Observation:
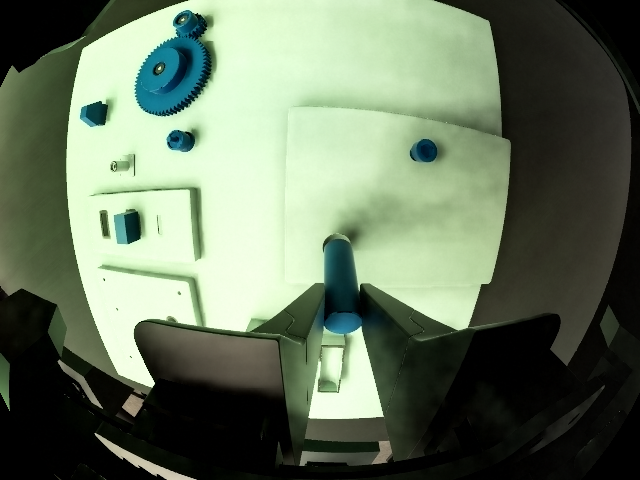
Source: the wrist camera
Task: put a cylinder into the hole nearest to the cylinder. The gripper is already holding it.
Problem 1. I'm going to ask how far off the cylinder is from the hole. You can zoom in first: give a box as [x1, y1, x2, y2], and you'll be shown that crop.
[270, 190, 440, 360]
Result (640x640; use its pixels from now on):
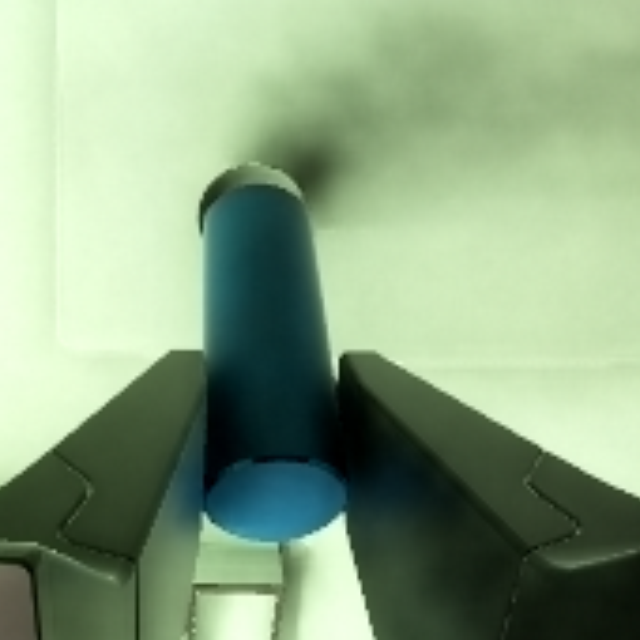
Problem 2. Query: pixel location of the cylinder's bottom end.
(257, 226)
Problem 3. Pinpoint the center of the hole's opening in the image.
(252, 216)
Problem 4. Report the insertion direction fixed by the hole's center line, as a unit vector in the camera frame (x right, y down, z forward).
[0.01, -0.26, 0.97]
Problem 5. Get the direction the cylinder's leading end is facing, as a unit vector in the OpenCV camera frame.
[0.02, -0.56, 0.82]
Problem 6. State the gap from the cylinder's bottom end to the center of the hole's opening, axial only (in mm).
8.6 mm
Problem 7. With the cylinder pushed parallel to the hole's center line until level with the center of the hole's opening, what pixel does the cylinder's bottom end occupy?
(253, 210)
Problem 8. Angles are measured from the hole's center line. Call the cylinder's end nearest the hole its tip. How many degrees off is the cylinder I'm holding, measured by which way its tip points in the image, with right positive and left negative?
5°
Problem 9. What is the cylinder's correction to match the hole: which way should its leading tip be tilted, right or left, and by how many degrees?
Left, 5 degrees
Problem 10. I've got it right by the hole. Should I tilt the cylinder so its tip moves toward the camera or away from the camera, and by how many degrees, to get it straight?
Tip away from the camera, 19°
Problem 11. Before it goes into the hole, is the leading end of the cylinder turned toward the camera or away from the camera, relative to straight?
toward
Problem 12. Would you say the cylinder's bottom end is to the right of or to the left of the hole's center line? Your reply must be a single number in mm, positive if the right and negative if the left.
0.4
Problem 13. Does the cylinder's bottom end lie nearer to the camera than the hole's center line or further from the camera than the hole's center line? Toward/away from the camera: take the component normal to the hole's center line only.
Nearer
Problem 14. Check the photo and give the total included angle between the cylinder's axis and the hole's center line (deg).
19°
